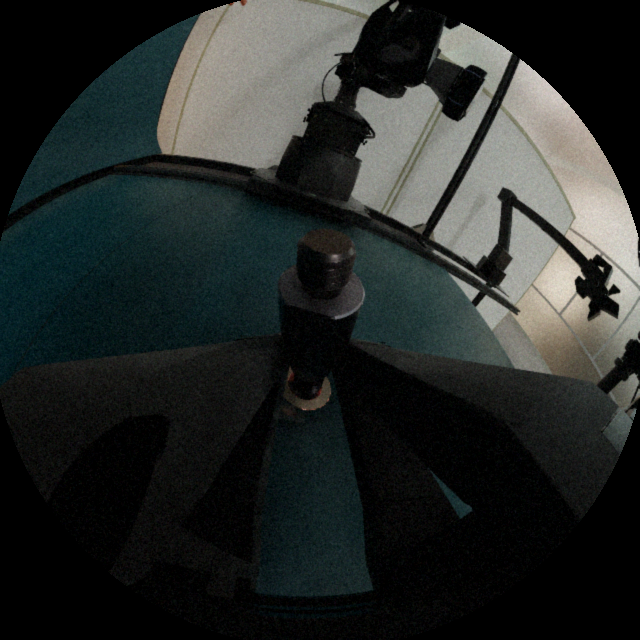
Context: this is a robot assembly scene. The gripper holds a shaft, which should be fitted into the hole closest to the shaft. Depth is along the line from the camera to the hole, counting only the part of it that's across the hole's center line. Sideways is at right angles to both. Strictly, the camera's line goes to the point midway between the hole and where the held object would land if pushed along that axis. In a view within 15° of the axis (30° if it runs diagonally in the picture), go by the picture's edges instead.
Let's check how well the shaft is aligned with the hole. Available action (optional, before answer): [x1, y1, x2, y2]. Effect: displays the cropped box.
[270, 300, 390, 420]
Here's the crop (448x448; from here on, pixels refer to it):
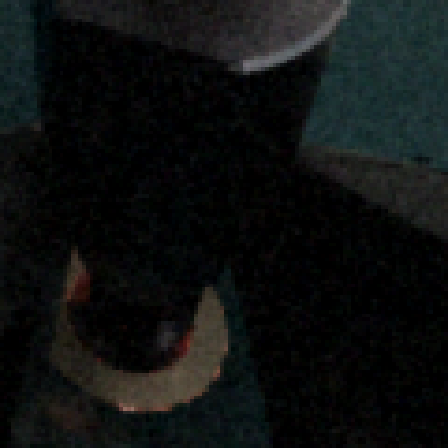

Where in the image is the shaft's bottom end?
(144, 312)

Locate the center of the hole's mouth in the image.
(131, 315)

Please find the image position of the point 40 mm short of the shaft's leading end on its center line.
(174, 97)

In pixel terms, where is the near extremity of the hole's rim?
(101, 360)

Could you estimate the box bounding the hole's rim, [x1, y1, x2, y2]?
[68, 261, 191, 372]

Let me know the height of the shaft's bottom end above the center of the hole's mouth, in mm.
5 mm

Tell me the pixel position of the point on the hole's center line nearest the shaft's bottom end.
(143, 296)

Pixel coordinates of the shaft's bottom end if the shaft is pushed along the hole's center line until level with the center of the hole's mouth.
(131, 330)

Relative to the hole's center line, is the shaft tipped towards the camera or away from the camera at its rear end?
Towards

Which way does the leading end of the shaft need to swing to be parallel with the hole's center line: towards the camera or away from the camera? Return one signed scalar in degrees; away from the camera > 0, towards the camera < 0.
-15

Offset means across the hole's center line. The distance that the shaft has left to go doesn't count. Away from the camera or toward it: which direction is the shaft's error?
Toward the camera.

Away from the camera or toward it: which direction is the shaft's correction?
Away from the camera.
